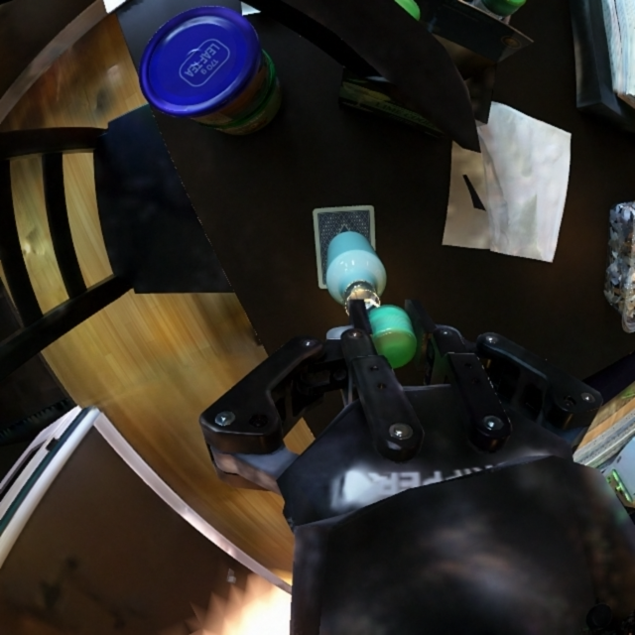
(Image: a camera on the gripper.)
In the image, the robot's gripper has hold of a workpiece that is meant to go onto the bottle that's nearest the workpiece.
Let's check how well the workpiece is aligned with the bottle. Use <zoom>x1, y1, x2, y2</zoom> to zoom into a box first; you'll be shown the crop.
<zoom>330, 280, 430, 380</zoom>
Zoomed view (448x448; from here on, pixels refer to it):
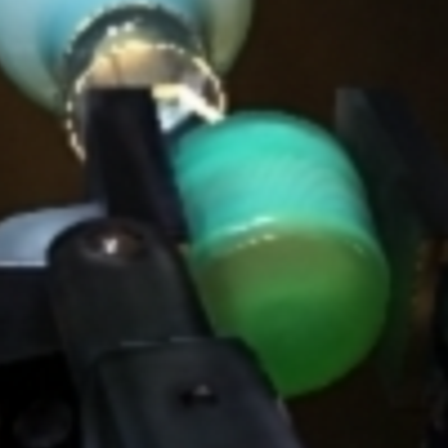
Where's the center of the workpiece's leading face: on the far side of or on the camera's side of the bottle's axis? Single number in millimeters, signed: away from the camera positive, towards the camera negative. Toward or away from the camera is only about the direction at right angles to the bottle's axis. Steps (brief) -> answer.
Leading end at (250, 207), bottle at (156, 154)
Gap along the axis ≈ 27.3 mm
Pushed straight on, it lands at (217, 115)
Its miss has a component of 19.9 px towards the camera
Scale that way ≈ 6.9 px/mm
Offset = 19.9 / 6.9 = 2.9 mm
=> -2.9
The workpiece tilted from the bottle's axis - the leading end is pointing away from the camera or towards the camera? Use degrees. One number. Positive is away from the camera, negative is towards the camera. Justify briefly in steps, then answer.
Leading end at (250, 207)
20 mm back along its center line: (279, 314)
If it were straight, that would be at (279, 292)
The difference has a component of 21.5 px away from the camera
At about 8.25 px/mm, that's 21.5 / 8.25 = 2.6 mm
Its rear end leans asin(2.6 / 20) = 7° that way, so its leading end points towards the camera
=> -7
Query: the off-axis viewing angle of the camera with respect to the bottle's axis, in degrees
25
